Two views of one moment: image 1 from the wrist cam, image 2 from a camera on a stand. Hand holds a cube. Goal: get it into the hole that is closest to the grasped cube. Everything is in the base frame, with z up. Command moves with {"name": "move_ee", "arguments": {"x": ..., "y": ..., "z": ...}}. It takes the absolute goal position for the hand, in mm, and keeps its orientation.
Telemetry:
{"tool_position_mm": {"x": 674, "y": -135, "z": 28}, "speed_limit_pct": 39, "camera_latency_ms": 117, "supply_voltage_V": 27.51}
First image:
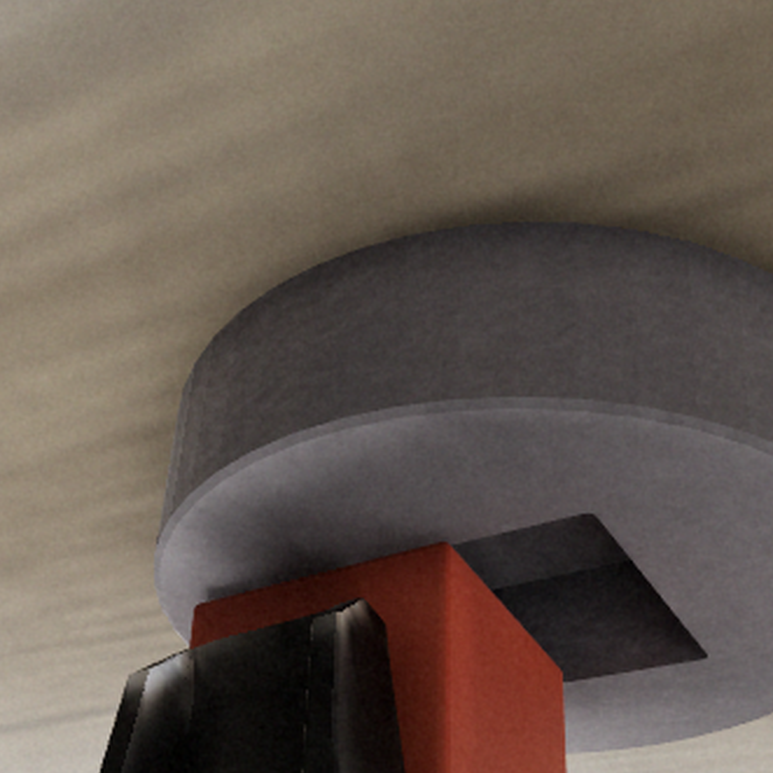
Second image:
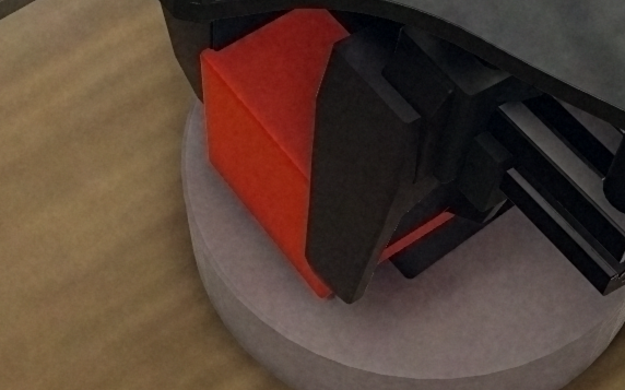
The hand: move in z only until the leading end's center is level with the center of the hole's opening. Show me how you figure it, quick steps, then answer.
Now at {"x": 674, "y": -135, "z": 28}
Move by {"x": 0, "y": 0, "z": -1}
x: 674 + 0 = 674
y: -135 + 0 = -135
z: 28 - 1 = 27
So: {"name": "move_ee", "arguments": {"x": 674, "y": -135, "z": 27}}
